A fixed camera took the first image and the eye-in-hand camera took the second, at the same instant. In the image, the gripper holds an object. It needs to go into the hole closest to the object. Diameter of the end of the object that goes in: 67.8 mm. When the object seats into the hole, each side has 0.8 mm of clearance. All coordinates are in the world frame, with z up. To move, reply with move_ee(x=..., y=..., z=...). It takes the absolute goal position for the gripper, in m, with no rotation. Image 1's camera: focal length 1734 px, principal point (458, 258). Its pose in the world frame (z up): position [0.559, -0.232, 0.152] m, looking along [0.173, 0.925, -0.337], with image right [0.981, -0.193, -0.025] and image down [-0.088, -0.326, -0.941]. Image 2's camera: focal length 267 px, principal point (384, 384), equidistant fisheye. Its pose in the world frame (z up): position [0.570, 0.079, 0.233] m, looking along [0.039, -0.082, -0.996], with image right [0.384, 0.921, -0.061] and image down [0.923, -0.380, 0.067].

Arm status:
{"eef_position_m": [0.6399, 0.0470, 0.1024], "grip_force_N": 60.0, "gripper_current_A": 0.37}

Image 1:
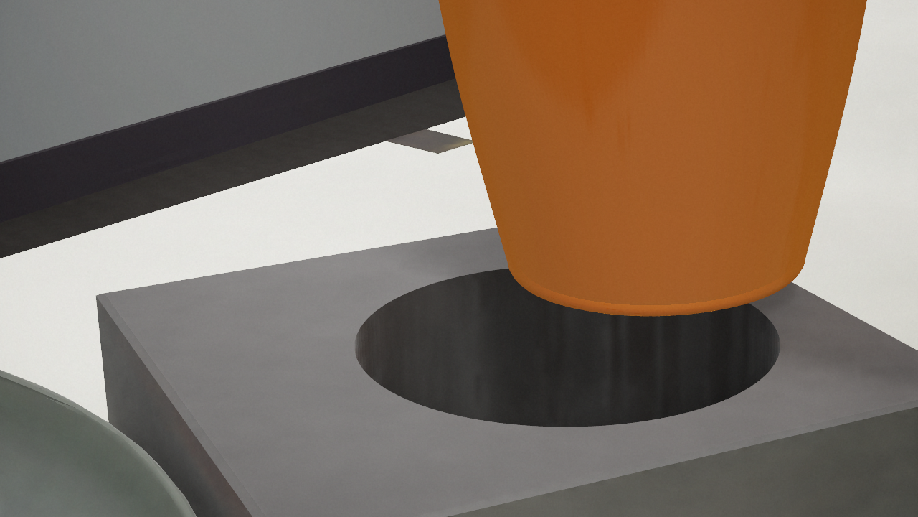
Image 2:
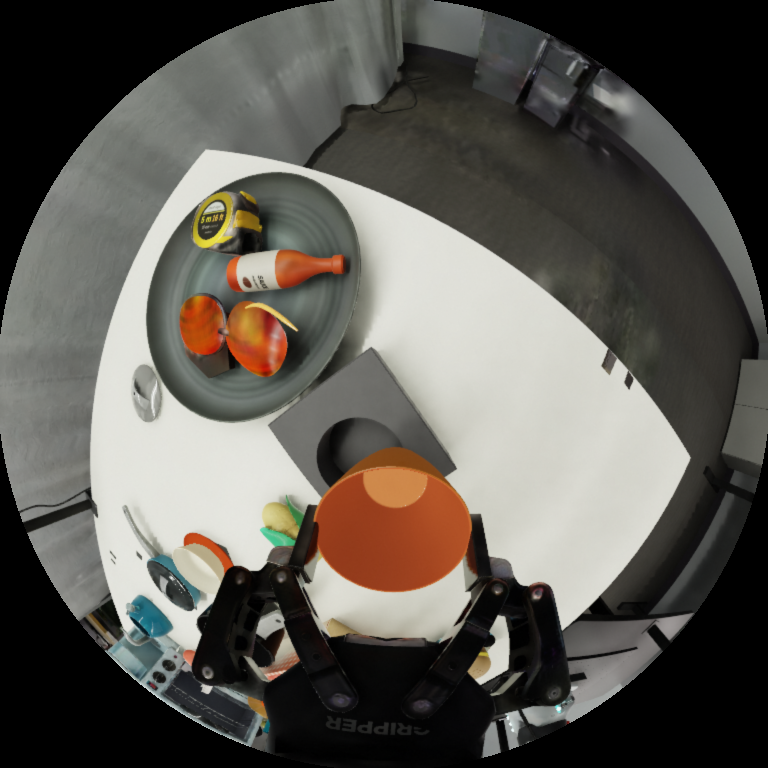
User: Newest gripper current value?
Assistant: 0.37 A
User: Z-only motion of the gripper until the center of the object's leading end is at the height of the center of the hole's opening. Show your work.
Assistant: Now at [0.6399, 0.0470, 0.1024]
Move by [0.0000, 0.0000, -0.0031]
x: 0.6399 + 0.0000 = 0.6399
y: 0.0470 + 0.0000 = 0.0470
z: 0.1024 - 0.0031 = 0.0993
Answer: move_ee(x=0.6399, y=0.0470, z=0.0993)
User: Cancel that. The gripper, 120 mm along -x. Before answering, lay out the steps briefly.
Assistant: Now at [0.6399, 0.0470, 0.1024]
Move by [-0.1200, 0.0000, 0.0000]
x: 0.6399 - 0.1200 = 0.5199
y: 0.0470 + 0.0000 = 0.0470
z: 0.1024 + 0.0000 = 0.1024
Answer: move_ee(x=0.5199, y=0.0470, z=0.1024)
